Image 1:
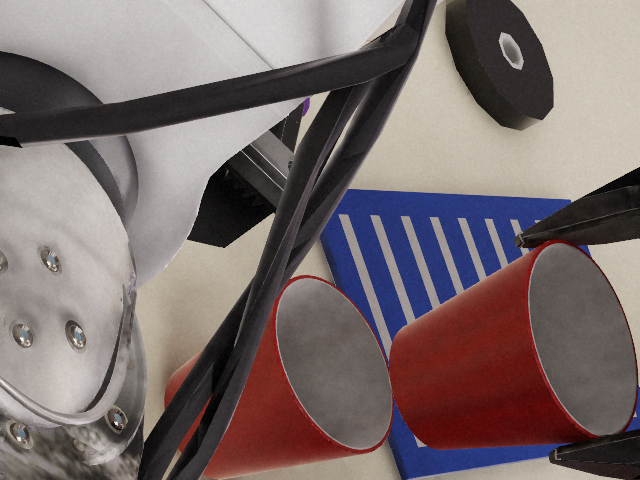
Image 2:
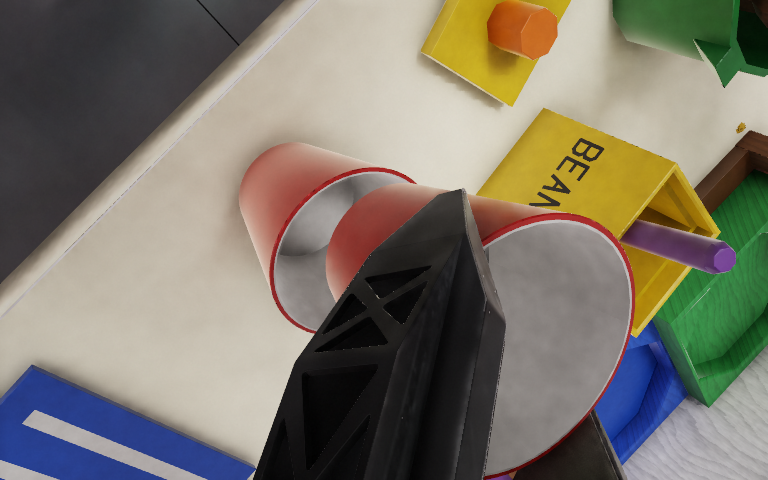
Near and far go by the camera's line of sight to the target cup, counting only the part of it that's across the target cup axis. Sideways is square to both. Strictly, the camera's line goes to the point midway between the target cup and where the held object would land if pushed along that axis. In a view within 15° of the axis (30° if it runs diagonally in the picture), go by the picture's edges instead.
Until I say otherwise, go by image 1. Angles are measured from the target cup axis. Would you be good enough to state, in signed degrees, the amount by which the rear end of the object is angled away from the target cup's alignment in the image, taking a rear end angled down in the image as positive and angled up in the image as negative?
+6°
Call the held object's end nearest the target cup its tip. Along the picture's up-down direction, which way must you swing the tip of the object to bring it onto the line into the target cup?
Downward
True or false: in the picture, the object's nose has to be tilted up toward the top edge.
False
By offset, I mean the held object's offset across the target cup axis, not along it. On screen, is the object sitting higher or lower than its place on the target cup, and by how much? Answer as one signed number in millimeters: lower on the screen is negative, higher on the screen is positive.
-16.3 mm
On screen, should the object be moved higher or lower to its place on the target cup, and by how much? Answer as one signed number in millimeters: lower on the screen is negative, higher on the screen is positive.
+16.3 mm
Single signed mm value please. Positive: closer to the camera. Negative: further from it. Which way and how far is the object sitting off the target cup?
9.6
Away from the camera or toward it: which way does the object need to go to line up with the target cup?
away
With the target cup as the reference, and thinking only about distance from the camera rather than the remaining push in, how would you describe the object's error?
Closer to the camera than the target
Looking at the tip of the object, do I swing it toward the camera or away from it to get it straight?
Toward
